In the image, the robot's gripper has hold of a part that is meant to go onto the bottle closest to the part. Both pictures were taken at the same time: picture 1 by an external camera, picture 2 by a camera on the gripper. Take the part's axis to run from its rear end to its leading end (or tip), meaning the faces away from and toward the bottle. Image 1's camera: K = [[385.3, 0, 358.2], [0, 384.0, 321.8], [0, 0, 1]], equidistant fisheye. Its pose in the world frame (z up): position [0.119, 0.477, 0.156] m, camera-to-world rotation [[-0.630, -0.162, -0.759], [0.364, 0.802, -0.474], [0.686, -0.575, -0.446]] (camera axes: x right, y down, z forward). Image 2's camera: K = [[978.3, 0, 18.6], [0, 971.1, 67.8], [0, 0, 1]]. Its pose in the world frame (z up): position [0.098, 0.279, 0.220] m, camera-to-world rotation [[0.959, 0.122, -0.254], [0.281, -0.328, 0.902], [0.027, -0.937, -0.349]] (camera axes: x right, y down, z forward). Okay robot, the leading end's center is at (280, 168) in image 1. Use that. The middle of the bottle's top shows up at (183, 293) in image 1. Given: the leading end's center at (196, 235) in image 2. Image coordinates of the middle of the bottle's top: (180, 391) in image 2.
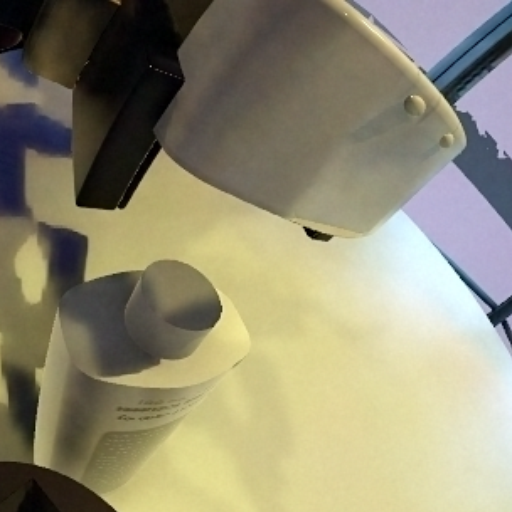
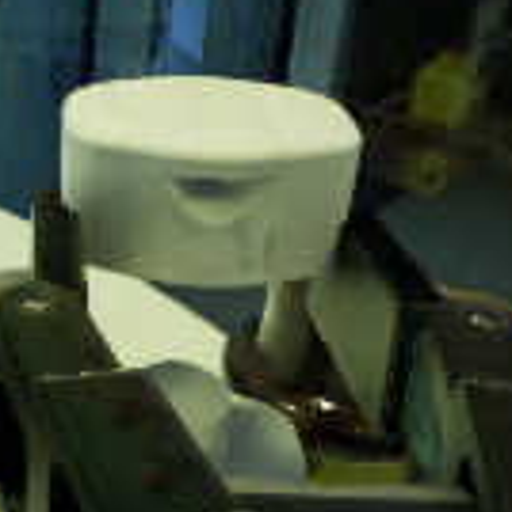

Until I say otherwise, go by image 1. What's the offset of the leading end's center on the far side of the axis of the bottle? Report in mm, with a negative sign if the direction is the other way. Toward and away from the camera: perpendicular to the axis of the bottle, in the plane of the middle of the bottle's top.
0

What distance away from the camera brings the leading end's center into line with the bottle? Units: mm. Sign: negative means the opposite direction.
0

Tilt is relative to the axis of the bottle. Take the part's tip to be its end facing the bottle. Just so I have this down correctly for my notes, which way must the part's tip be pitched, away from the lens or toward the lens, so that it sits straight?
Away

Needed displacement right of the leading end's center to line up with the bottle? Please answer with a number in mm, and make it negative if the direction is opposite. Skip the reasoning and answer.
0
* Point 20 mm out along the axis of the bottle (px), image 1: (236, 219)
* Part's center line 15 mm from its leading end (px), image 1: (344, 95)
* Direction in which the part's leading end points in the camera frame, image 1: [-0.67, 0.61, 0.43]
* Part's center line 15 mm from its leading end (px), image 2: (204, 156)
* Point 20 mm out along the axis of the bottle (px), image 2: (189, 297)
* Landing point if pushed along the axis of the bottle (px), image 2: (180, 389)
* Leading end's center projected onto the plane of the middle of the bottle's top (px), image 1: (183, 295)
